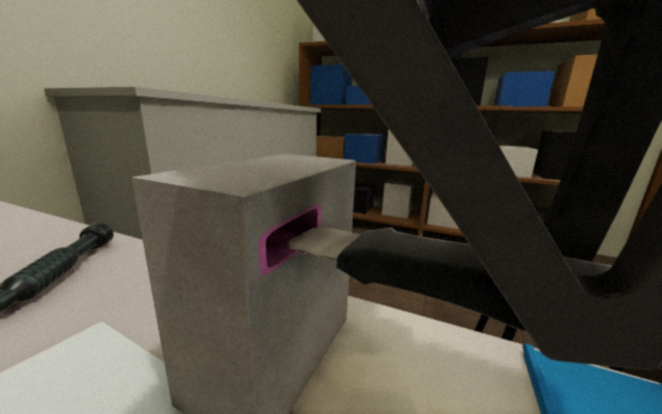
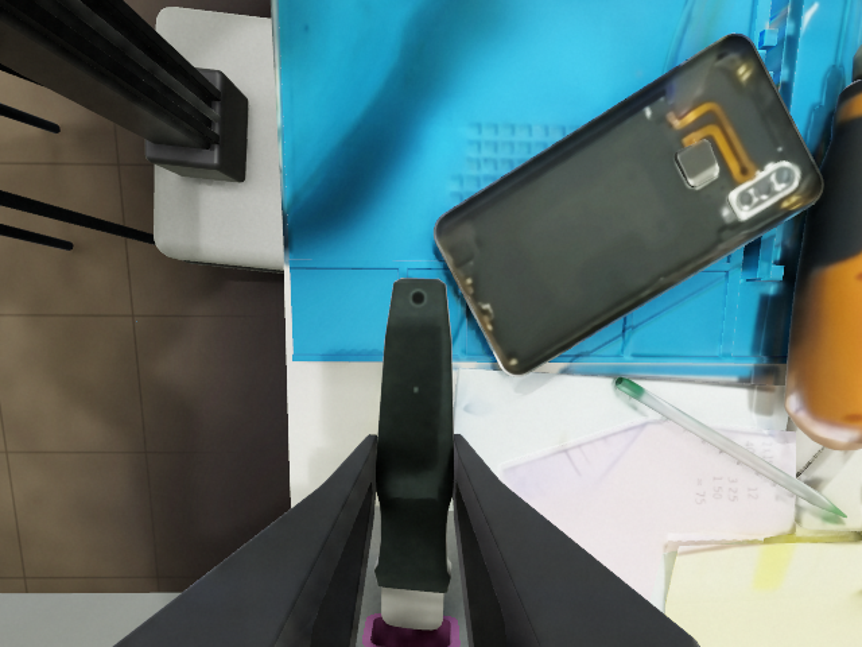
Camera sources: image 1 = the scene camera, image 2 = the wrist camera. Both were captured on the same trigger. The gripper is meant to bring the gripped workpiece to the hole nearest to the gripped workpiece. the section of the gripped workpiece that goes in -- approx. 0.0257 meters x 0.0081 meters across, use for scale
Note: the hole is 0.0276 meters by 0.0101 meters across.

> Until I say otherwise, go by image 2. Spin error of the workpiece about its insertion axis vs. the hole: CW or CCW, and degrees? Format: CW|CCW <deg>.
CW 4.9

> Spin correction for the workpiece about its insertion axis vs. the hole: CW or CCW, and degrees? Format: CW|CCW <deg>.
CCW 4.9

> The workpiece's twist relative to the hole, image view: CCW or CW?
CW

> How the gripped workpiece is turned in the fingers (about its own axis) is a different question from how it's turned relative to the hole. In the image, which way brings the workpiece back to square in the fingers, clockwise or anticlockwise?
anticlockwise

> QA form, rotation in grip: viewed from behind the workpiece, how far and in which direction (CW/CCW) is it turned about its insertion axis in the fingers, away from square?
6.6° CW
